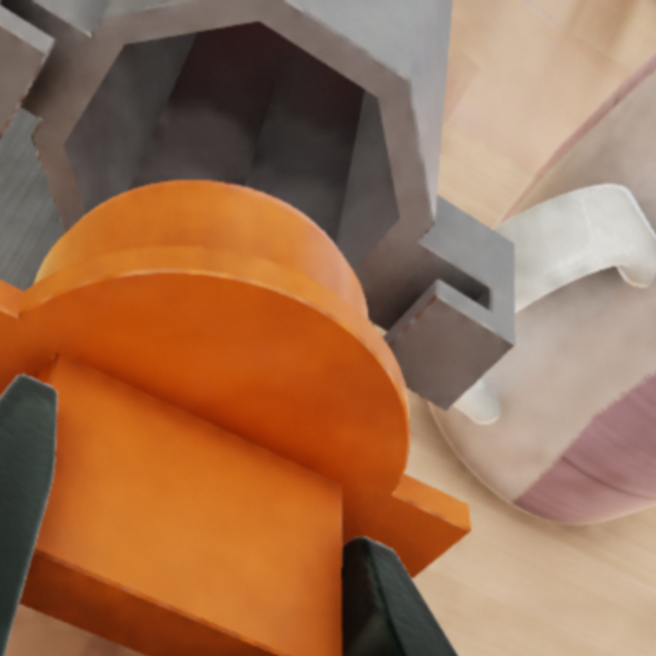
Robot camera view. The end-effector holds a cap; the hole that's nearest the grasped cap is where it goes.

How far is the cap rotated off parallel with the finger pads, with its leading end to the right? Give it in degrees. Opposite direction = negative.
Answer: 0
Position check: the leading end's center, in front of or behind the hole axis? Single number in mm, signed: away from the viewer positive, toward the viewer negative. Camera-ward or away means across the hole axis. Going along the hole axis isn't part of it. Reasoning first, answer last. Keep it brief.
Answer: Leading end at (200, 304), hole at (229, 181)
Gap along the axis ≈ 20.3 mm
Pushed straight in, it lands at (228, 214)
Its miss has a component of 31.5 px away from the viewer
Scale that way ≈ 6.76 px/mm
Offset = 31.5 / 6.76 = 4.7 mm
Final answer: 4.7
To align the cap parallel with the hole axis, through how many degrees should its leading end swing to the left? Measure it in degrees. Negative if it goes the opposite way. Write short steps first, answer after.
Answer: Leading end at (200, 304)
30 mm back along its center line: (178, 501)
If it were straight, that would be at (145, 479)
The difference has a component of 38.5 px to the right
At about 10.12 px/mm, that's 38.5 / 10.12 = 3.8 mm
Its rear end leans asin(3.8 / 30) = 7° that way, so its leading end points to the left
Final answer: -7
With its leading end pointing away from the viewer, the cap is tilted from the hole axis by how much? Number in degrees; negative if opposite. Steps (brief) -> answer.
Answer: If it were straight, the cap would be seen about 37° from end-on
It's seen about 41° from end-on
Its rear end leans 41 - 37 = 4° away from the viewer, so its leading end points toward the viewer
Final answer: -4
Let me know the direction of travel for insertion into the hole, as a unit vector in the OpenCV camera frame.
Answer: [0.21, -0.60, 0.77]
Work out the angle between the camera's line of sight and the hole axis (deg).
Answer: 31°
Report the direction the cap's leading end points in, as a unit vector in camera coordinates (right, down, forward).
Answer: [0.10, -0.68, 0.73]
